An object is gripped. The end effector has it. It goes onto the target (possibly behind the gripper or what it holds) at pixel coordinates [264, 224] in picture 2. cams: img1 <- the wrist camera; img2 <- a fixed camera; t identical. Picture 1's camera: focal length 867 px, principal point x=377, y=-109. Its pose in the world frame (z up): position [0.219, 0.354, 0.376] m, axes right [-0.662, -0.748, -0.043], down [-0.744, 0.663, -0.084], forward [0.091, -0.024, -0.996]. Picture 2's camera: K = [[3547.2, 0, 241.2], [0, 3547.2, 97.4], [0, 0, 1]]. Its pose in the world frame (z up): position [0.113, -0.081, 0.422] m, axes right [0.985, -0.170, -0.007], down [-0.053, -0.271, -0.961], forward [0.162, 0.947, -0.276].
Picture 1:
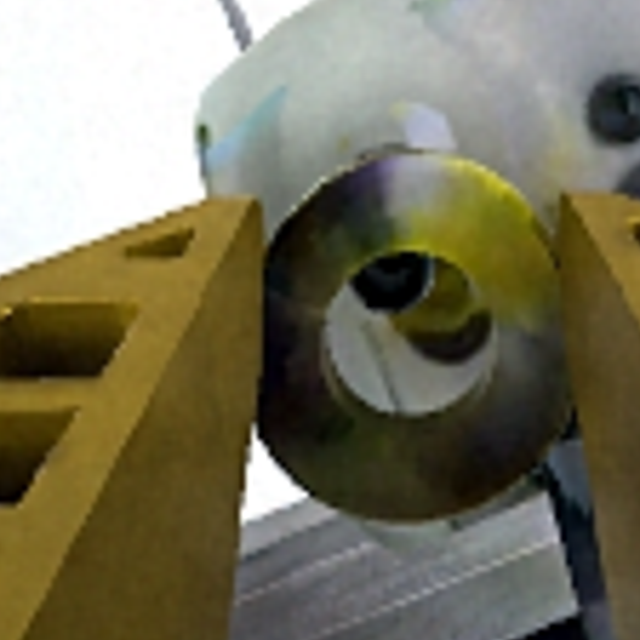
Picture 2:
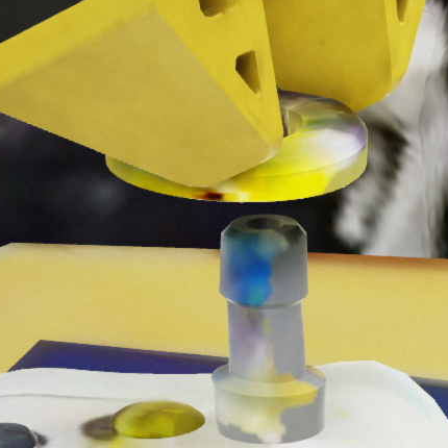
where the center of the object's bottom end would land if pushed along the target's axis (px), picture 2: x=239, y=225
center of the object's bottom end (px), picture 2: x=239, y=161
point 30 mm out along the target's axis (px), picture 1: x=377, y=390
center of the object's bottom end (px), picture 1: x=406, y=322

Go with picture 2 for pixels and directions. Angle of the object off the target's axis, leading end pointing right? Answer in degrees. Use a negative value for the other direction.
-1

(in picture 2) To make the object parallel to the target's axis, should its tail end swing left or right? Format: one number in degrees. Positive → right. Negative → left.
-1
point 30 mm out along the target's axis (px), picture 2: x=263, y=14

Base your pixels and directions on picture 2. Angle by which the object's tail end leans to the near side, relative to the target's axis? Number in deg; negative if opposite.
1
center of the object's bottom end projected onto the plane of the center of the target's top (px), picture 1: x=406, y=290
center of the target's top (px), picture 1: x=388, y=267

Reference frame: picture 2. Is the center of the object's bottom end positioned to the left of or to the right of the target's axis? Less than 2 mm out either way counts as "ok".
left

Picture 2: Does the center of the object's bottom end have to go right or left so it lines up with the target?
right
